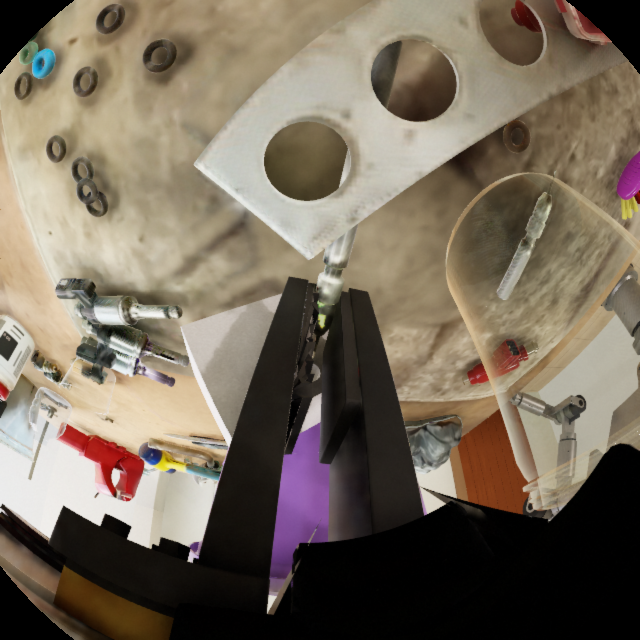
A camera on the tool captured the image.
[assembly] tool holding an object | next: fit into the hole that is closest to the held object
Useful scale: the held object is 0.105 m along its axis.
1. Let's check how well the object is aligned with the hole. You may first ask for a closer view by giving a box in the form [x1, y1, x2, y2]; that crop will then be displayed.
[220, 290, 350, 420]
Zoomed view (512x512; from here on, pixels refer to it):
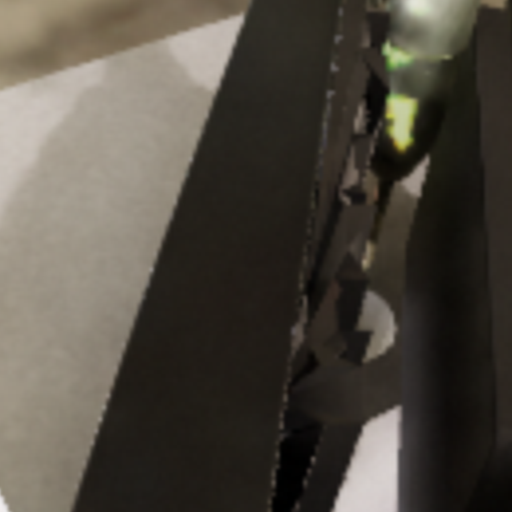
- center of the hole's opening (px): [352, 322]
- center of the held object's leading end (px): [364, 269]
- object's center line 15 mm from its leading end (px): [396, 139]
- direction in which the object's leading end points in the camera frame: [-0.19, 0.82, 0.54]
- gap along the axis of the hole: 2 mm
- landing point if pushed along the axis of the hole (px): [360, 283]
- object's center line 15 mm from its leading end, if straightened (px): [395, 164]

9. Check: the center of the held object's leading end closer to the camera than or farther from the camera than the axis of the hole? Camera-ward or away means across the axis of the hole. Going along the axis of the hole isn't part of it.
farther

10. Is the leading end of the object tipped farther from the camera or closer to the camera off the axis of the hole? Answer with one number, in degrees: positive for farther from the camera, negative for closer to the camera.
-12
